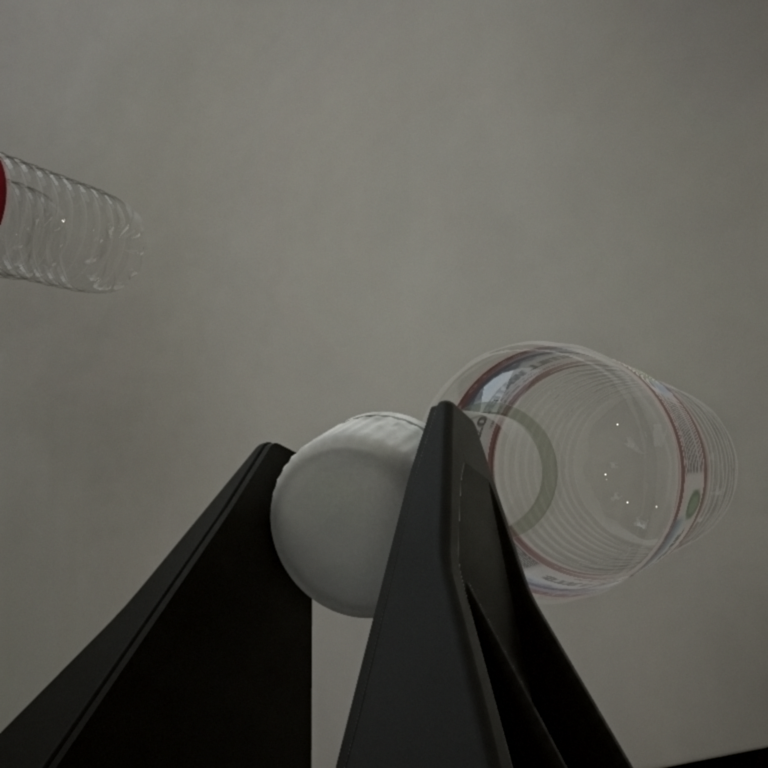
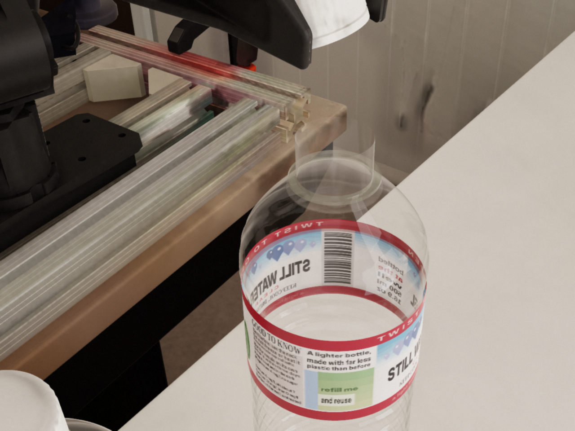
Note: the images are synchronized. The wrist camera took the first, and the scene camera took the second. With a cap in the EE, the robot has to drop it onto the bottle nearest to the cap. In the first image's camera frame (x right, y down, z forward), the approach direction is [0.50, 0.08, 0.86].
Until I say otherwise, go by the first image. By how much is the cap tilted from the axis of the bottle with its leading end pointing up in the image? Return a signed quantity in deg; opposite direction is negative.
14.9
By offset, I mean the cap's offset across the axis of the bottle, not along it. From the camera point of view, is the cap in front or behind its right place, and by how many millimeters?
In front, 2 mm
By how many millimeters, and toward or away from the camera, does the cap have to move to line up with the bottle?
2 mm away from the camera.
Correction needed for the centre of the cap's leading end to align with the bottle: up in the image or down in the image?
up
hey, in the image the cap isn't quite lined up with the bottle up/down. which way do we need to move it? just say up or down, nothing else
up
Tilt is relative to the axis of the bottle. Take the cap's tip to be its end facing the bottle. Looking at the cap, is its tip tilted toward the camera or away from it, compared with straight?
away
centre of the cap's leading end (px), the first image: x=386, y=499
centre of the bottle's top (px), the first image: x=487, y=471
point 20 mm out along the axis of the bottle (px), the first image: x=447, y=472
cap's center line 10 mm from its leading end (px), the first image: x=365, y=518
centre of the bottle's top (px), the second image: x=334, y=174
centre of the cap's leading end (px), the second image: x=320, y=30
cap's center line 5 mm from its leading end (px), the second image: x=315, y=13
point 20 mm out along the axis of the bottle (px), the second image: x=334, y=118
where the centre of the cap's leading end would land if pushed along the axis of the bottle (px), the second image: x=321, y=170
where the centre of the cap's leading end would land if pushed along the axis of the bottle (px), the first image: x=497, y=489
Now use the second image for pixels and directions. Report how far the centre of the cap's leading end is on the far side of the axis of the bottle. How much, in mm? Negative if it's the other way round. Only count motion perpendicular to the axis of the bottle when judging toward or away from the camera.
2
